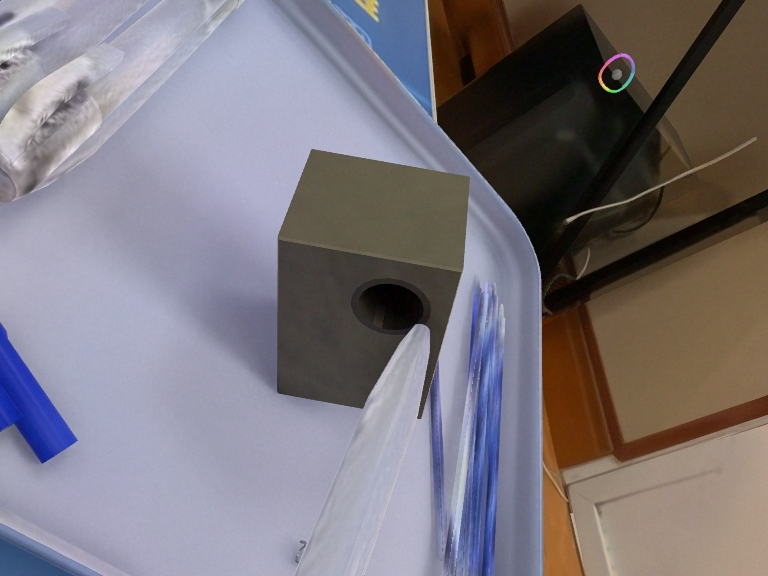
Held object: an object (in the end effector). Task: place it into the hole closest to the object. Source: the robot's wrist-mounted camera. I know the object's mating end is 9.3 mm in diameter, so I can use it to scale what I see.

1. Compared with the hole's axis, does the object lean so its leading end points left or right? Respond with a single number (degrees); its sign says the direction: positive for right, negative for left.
11

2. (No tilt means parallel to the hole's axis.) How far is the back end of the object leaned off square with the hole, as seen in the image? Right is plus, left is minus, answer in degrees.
-11°
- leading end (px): [421, 329]

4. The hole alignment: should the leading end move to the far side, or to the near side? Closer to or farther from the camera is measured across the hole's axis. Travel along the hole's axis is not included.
near side
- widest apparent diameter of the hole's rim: 66 px
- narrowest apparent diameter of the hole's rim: 46 px

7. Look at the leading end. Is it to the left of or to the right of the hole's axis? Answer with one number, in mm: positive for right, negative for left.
7

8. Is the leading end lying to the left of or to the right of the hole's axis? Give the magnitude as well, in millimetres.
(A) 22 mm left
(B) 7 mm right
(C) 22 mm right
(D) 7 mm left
B
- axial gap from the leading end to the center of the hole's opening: 1 mm
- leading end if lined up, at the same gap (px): [390, 310]
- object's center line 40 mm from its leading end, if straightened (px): [397, 524]
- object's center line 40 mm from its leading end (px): [348, 524]
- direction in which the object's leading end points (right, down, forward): [0.32, -0.73, 0.60]
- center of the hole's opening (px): [390, 307]

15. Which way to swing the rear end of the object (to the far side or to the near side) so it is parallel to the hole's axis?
near side

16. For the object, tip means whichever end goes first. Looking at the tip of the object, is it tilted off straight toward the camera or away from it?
Toward
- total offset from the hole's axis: 8 mm
